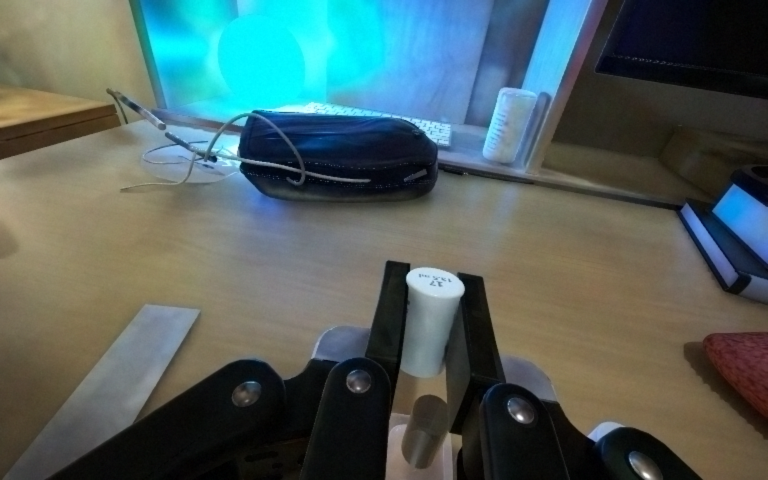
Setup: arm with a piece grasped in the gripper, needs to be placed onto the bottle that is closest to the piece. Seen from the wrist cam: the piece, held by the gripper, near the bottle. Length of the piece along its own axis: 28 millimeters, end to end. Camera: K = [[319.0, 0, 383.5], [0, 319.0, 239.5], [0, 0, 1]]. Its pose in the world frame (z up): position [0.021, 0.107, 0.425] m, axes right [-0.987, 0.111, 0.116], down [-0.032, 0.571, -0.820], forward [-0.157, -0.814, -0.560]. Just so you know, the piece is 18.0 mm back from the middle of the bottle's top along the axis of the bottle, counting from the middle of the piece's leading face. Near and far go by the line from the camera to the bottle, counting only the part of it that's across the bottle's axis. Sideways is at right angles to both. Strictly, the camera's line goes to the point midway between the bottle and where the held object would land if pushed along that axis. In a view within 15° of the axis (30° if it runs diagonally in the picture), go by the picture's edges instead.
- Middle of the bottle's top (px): (432, 413)
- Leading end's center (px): (418, 357)
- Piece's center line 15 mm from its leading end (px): (427, 317)
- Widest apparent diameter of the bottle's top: 44 px
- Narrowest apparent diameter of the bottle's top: 37 px
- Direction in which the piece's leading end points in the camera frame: [-0.14, 0.92, 0.36]
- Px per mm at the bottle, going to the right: 3.2
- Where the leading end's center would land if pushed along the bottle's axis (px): (409, 389)

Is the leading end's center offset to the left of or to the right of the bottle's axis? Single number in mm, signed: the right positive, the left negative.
-10

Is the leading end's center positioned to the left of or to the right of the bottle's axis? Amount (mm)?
10 mm left

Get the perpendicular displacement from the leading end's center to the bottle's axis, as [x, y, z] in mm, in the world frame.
[-6.2, 8.6, 0.0]

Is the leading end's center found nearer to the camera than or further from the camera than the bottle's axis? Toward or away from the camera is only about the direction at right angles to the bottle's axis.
Further

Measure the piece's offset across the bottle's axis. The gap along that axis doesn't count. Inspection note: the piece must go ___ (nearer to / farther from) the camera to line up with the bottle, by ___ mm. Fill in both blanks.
Nearer to, 5 mm

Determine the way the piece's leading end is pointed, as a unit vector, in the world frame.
[0.05, 0.22, -0.98]

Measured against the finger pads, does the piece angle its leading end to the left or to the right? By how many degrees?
0 deg

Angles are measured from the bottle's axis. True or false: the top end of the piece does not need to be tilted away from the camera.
True
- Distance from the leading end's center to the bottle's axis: 11 mm
